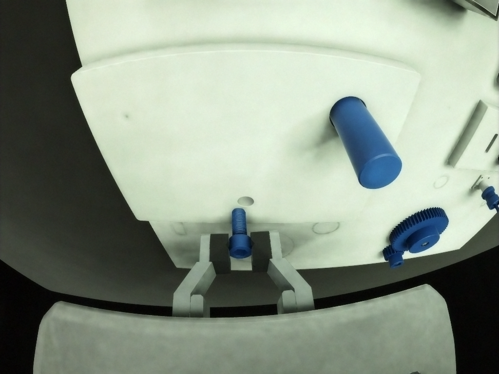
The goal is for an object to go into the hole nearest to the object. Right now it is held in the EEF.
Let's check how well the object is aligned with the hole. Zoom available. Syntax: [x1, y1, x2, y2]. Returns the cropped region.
[200, 180, 300, 280]
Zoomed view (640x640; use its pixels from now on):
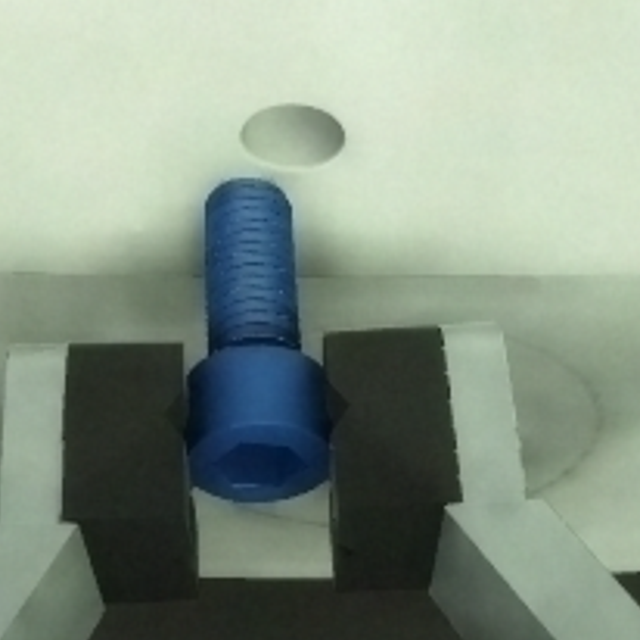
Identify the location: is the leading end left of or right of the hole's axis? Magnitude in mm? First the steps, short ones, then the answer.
Leading end at [248, 206], hole at [292, 139]
Gap along the axis ≈ 1.1 mm
Pushed straight in, it lands at [248, 197]
Its miss has a component of 42.5 px left
Scale that way ≈ 10.93 px/mm
Offset = 42.5 / 10.93 = 3.9 mm
So: Left, 3.9 mm
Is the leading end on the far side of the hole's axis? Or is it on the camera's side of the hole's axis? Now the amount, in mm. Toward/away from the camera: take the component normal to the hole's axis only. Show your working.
Leading end at [248, 206], hole at [292, 139]
Gap along the axis ≈ 1.1 mm
Pushed straight in, it lands at [248, 197]
Its miss has a component of 58.2 px away from the camera
Scale that way ≈ 6.68 px/mm
Offset = 58.2 / 6.68 = 8.7 mm
So: Far side, 8.7 mm
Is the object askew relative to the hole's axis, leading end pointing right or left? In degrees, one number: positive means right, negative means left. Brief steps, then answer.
Leading end at [248, 206]
20 mm back along its center line: [258, 384]
If it were straight, that would be at [241, 394]
The difference has a component of 16.8 px right
At about 11.74 px/mm, that's 16.8 / 11.74 = 1.4 mm
Its rear end leans asin(1.4 / 20) = 4° that way, so its leading end points left
So: -4
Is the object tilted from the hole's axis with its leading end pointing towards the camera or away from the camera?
Away
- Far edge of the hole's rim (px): [291, 171]
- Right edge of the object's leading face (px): [292, 205]
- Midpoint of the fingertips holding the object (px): [255, 355]
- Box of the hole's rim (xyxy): [241, 107, 342, 170]
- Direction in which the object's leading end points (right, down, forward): [-0.07, -0.68, 0.73]
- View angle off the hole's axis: 51 degrees
